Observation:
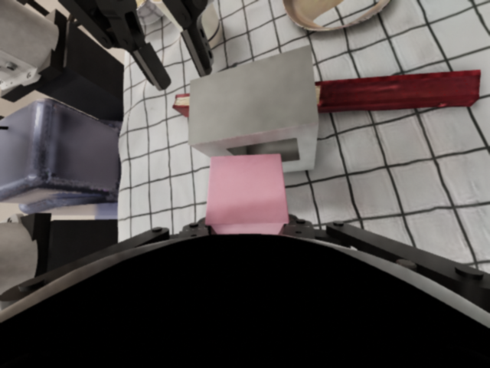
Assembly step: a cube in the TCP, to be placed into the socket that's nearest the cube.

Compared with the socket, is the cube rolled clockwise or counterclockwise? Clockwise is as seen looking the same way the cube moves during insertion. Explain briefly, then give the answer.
Across its leading end, its midline runs from (216, 173) to (276, 171)
Matched to the socket, that would run from (219, 177) to (276, 166)
So it's rolled about 17° clockwise
Answer: Clockwise
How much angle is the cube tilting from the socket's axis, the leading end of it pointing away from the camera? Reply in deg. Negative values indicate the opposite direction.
17
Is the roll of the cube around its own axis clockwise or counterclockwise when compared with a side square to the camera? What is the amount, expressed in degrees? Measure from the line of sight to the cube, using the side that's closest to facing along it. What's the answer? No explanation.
Counterclockwise, 1°
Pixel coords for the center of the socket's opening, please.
(266, 154)
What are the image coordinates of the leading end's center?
(246, 172)
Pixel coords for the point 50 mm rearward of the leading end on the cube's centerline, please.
(247, 232)
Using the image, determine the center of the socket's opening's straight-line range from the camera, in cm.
16.0 cm
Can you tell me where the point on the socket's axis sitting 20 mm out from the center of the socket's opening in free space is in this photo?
(267, 177)
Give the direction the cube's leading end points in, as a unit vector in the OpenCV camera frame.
[-0.02, -0.88, 0.47]
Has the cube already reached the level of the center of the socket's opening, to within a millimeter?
No
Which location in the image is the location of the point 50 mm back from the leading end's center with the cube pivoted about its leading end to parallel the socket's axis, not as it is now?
(248, 234)
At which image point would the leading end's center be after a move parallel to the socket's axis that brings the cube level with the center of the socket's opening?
(246, 155)
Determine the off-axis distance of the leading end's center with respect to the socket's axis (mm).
17.6 mm
